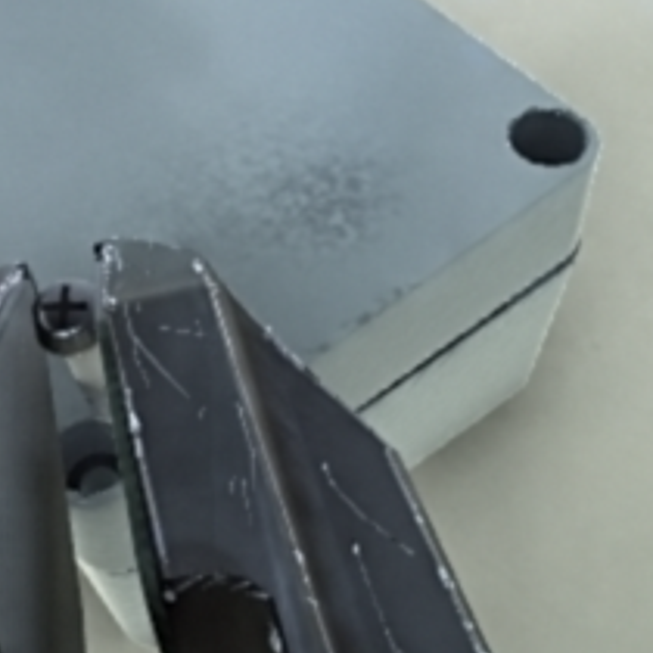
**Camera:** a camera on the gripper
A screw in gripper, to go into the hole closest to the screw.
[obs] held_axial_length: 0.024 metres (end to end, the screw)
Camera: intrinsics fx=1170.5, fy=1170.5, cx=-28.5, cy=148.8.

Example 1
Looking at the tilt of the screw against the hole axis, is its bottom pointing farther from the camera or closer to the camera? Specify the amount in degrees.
farther, 1.5 degrees
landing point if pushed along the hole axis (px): [115, 416]
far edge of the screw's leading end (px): [106, 388]
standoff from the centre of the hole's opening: 2.4 mm
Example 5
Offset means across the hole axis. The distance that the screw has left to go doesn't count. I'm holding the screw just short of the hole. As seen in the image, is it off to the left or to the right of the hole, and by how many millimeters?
To the right, 4.0 mm
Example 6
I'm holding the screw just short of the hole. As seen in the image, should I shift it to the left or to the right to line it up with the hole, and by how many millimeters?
To the left, 4.0 mm
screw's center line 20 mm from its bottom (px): [73, 325]
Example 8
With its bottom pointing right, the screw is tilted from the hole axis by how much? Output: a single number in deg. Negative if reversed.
+3.4
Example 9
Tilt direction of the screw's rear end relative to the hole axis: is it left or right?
left
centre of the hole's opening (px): [88, 455]
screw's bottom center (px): [112, 406]
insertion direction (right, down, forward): [0.22, 0.58, 0.78]
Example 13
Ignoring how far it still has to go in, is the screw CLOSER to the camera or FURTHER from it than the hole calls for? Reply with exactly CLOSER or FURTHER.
FURTHER
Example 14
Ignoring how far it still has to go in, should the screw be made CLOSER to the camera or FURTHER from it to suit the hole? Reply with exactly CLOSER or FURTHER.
CLOSER
